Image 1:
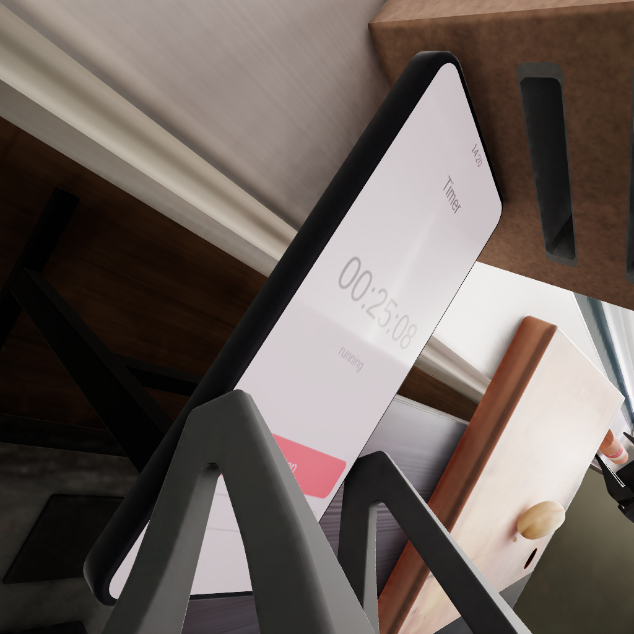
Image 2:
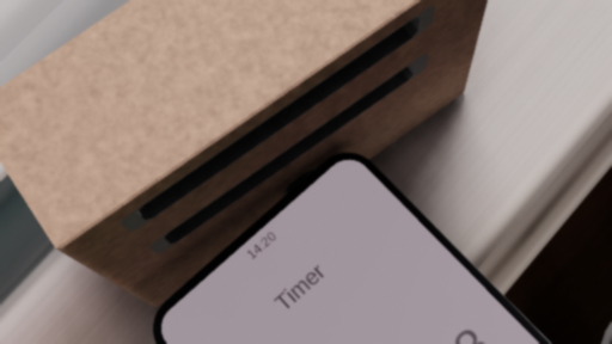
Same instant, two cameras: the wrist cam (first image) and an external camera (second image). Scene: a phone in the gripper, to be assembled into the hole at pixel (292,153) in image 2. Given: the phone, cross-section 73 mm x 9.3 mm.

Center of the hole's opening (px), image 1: x=552, y=183
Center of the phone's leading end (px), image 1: x=473, y=137
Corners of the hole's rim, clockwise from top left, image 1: x=519, y=77, x=560, y=77, x=575, y=261, x=546, y=253
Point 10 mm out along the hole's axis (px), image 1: x=535, y=207
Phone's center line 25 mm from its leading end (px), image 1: x=432, y=203
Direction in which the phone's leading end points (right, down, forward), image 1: [0.53, -0.84, 0.10]
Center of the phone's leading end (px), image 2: x=247, y=232
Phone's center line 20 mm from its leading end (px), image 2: x=298, y=287
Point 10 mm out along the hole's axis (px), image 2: x=316, y=185
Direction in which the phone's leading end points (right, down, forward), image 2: [-0.67, -0.70, 0.26]
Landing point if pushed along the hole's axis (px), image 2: x=237, y=218
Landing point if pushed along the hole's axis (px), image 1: x=481, y=126

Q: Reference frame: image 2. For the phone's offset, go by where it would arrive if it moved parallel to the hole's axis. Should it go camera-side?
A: Yes.

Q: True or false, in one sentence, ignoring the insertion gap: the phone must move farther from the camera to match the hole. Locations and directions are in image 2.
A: False, it must not move farther from the camera.

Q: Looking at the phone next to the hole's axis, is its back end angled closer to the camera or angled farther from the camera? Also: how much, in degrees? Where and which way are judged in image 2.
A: 1° closer

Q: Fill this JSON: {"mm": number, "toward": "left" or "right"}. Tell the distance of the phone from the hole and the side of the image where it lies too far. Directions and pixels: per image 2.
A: {"mm": 21, "toward": "left"}

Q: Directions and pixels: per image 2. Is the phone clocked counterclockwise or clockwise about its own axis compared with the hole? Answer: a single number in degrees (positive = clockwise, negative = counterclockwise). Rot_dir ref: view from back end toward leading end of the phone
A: 2

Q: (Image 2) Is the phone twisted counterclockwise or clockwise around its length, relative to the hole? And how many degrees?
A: 2° clockwise

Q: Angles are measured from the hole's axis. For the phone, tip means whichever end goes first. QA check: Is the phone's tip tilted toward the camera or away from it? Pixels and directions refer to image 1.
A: The tip is tilted 5° toward the camera.

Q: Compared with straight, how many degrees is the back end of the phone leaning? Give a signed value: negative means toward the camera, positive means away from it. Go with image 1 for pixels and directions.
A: +5°

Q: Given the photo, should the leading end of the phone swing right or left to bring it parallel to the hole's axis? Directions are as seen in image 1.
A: Right

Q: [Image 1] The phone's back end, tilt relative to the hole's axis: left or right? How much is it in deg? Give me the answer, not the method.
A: 5° right
